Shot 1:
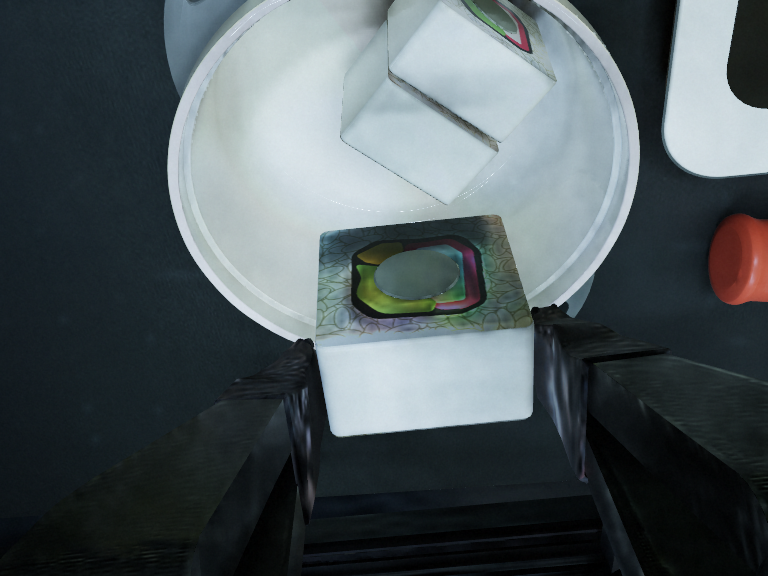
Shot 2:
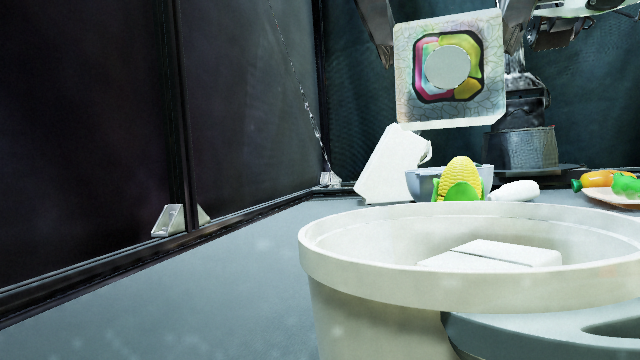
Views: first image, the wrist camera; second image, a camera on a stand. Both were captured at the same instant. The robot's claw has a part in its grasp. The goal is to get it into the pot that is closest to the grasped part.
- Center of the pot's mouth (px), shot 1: (404, 195)
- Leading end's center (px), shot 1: (413, 265)
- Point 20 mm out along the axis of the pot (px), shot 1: (409, 243)
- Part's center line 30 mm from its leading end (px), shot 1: (425, 357)
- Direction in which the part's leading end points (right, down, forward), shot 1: [-0.04, -0.58, 0.82]
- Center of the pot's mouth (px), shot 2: (453, 222)
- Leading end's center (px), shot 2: (447, 124)
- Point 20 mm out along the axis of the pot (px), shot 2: (450, 168)
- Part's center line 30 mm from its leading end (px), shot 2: (444, 47)
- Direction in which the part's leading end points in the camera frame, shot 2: [0.04, 1.00, -0.01]
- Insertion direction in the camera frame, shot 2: [0.07, 1.00, 0.06]
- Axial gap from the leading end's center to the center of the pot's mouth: 37 mm
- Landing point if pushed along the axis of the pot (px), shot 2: (452, 218)
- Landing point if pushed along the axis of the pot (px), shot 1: (404, 172)
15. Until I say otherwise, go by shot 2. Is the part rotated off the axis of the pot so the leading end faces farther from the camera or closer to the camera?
Closer
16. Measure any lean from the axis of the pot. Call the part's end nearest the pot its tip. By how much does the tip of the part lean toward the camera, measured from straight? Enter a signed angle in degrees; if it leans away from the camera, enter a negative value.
5°
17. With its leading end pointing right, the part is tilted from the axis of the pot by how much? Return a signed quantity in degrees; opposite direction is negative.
0
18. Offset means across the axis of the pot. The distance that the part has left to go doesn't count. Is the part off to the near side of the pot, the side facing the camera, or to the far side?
far
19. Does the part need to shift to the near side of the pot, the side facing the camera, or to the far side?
near
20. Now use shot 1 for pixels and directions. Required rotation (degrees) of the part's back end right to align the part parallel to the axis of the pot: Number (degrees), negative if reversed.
-1
